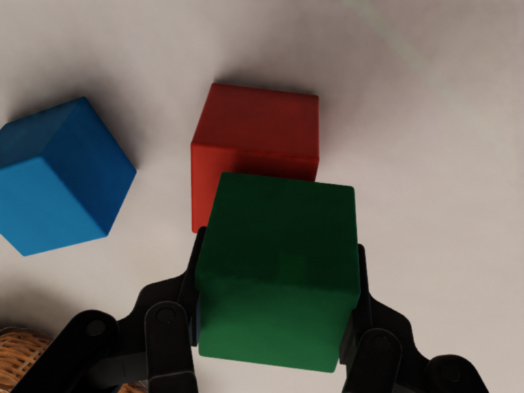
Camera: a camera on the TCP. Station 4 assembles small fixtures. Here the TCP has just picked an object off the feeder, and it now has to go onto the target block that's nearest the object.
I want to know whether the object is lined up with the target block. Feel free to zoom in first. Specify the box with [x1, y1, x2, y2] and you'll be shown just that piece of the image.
[150, 83, 460, 393]
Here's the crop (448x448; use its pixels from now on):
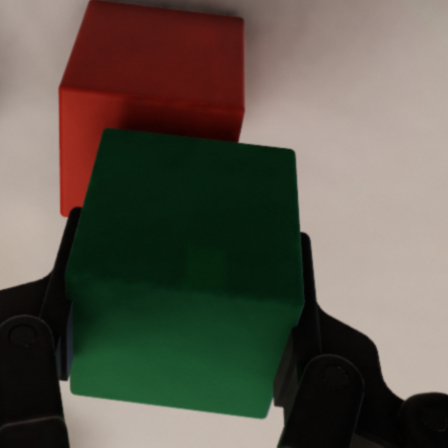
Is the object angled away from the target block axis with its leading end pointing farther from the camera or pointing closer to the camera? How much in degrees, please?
1° closer
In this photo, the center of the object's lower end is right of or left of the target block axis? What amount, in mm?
14.1 mm right
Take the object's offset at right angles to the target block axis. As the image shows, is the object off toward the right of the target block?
Yes
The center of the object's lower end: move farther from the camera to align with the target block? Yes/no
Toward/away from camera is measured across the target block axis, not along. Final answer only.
no
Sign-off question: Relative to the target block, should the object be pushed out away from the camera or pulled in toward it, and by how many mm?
In toward the camera, 4.6 mm
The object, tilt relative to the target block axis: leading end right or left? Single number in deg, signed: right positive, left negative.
1
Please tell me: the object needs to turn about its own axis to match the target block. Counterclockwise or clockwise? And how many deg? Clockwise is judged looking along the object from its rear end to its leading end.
1° clockwise
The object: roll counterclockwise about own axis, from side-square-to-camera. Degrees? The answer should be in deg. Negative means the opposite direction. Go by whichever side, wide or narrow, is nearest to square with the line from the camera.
-1
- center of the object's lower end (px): [190, 202]
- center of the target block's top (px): [144, 168]
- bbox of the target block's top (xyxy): [56, 86, 246, 238]
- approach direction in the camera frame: [0.09, -0.65, 0.75]
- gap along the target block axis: 6.3 mm
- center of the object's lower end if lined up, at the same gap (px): [142, 183]
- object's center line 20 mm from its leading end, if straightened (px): [186, 255]
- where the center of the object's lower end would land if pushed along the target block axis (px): [192, 186]
